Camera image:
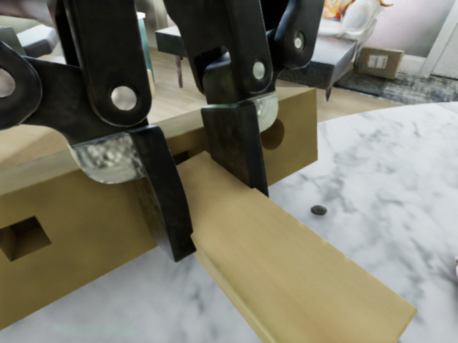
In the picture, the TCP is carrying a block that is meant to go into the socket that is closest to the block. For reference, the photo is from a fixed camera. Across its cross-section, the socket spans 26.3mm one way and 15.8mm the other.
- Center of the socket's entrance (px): (176, 174)
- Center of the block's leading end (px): (181, 179)
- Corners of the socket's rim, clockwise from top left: (137, 169), (200, 145), (208, 179), (151, 205)
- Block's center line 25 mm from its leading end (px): (220, 217)
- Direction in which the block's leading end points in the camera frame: [-0.62, -0.47, 0.63]
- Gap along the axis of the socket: 4.3 mm
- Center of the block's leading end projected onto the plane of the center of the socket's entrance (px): (176, 175)
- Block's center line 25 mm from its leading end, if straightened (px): (214, 203)

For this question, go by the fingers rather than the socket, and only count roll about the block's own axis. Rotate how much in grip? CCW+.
-9°

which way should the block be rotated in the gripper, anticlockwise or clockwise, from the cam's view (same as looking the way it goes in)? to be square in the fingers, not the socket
clockwise

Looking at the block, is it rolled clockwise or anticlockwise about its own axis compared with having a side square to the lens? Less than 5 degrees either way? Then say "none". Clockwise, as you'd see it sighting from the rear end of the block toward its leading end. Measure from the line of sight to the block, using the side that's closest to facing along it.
Clockwise

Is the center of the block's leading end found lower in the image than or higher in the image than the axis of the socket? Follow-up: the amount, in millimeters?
Lower, 0.6 mm

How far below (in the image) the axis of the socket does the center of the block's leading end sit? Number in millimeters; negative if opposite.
0.6

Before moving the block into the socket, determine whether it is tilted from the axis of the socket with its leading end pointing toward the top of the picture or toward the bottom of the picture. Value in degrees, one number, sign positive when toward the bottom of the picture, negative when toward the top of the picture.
-13

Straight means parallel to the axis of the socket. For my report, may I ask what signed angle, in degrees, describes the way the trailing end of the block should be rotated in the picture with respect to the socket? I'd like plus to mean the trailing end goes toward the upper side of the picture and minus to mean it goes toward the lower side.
+13°

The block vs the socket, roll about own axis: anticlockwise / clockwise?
Anticlockwise

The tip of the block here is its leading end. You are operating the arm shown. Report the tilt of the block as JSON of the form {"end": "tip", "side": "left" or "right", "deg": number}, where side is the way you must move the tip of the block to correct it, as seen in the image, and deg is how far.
{"end": "tip", "side": "right", "deg": 5}

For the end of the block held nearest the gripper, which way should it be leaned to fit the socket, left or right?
left
